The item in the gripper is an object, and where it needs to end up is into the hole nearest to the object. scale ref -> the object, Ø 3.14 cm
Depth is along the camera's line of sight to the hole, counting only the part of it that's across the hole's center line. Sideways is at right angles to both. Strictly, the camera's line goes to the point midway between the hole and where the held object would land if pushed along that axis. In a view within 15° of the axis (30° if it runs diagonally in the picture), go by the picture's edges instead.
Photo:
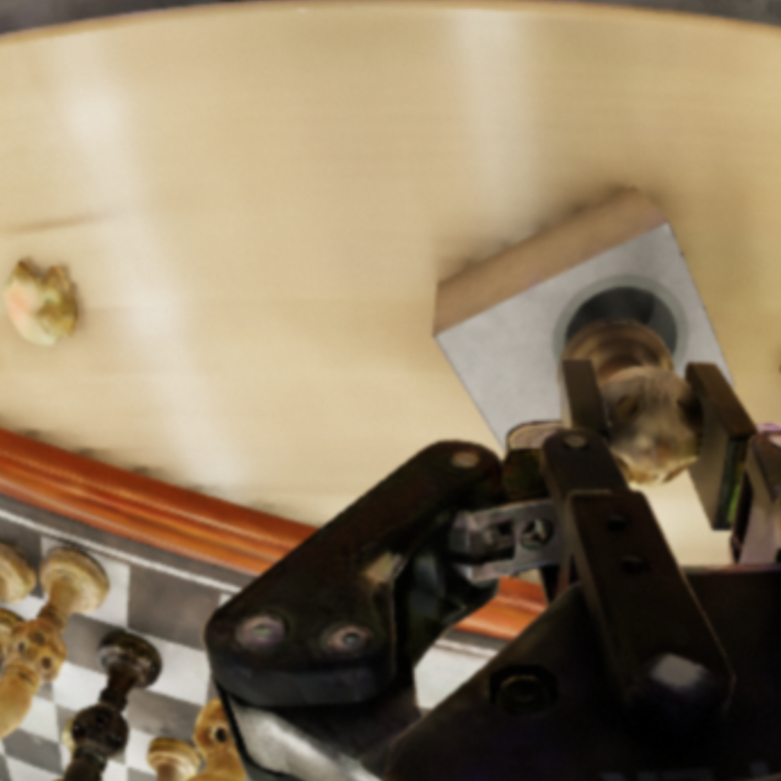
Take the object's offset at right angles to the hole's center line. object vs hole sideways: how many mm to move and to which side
5.3 mm, right
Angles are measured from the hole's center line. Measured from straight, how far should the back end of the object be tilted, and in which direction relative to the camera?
12°, away from the camera
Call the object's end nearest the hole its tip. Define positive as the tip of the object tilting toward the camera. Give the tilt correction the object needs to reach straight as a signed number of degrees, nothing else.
12
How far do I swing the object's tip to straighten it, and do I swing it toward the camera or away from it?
12°, toward the camera
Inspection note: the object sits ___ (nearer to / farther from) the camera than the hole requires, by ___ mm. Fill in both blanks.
Farther from, 4.0 mm
